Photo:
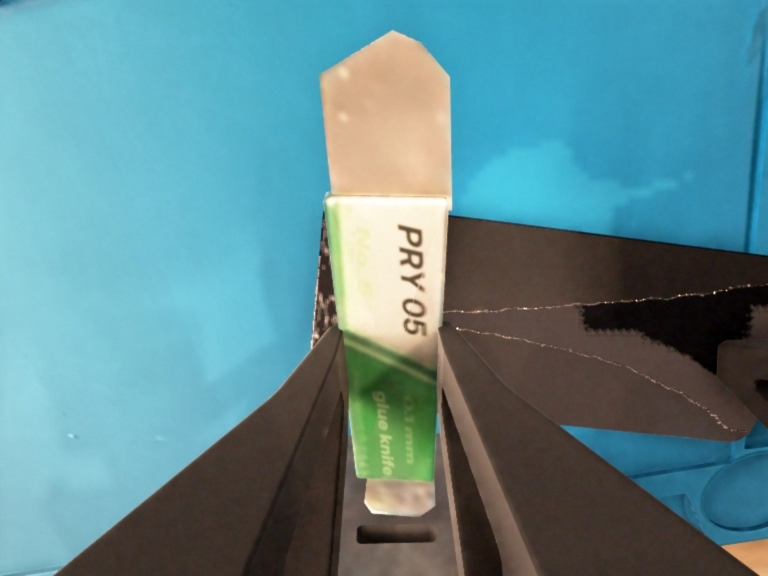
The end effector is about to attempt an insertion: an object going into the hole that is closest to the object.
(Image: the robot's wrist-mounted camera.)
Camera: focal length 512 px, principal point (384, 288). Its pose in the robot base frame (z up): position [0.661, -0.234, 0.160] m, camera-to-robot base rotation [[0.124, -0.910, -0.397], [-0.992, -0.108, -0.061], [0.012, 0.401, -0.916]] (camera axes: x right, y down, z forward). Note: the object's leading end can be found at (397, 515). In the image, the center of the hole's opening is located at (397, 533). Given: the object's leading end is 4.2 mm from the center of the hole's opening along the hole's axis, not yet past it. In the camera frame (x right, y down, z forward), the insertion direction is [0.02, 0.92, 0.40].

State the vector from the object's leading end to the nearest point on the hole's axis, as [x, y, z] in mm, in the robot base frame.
[0.0, 0.2, 2.6]
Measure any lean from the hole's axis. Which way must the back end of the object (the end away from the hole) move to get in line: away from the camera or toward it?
Away from the camera
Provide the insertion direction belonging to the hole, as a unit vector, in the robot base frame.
[-0.99, -0.14, 0.00]
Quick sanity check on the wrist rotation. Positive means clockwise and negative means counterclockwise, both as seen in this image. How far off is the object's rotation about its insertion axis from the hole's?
2.9°
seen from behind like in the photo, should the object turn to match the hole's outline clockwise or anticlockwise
anticlockwise
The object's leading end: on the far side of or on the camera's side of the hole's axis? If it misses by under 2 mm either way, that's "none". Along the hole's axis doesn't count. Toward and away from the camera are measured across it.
far side
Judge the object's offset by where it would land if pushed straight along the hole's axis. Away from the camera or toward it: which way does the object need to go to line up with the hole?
toward
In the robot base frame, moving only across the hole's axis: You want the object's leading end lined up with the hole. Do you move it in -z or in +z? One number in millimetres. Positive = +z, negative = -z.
2.6
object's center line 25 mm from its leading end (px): (397, 459)
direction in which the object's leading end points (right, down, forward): [0.02, 0.84, 0.55]
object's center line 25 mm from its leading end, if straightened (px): (397, 448)
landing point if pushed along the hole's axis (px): (397, 526)
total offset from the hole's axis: 2.6 mm
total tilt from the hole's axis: 9.4 deg
